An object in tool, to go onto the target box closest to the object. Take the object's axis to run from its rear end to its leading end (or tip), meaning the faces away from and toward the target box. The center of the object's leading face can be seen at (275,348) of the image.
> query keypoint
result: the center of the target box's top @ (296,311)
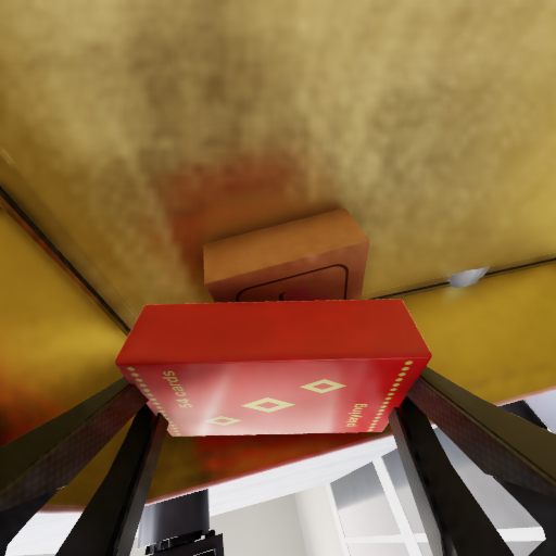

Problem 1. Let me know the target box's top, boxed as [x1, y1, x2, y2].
[202, 238, 371, 360]

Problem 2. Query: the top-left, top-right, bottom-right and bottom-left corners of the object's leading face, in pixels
(143,302), (402,297), (368,380), (185,384)

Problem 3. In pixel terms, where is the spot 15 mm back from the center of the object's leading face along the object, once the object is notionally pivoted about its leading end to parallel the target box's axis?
(284,385)

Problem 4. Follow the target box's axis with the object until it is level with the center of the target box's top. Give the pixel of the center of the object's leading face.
(269,322)

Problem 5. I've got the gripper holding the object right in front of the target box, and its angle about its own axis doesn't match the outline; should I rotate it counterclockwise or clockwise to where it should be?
Rotate it 8° counterclockwise.

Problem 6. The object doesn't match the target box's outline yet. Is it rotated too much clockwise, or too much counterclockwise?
It's rotated too much clockwise.

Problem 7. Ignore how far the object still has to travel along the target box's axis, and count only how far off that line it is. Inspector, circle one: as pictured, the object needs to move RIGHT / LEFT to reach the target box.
Right

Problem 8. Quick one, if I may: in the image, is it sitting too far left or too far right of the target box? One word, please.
left

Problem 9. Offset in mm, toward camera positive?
-2.4 mm

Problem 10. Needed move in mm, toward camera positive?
2.4 mm

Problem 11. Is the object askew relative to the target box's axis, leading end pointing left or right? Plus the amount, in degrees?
Right, 11°

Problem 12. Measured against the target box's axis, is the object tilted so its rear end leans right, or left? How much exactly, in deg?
Left, 11°

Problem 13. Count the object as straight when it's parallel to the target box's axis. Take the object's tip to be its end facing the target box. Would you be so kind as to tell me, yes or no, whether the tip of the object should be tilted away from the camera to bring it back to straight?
No

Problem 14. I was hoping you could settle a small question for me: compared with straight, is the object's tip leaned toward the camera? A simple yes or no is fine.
No

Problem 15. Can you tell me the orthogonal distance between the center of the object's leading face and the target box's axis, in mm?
12.9 mm
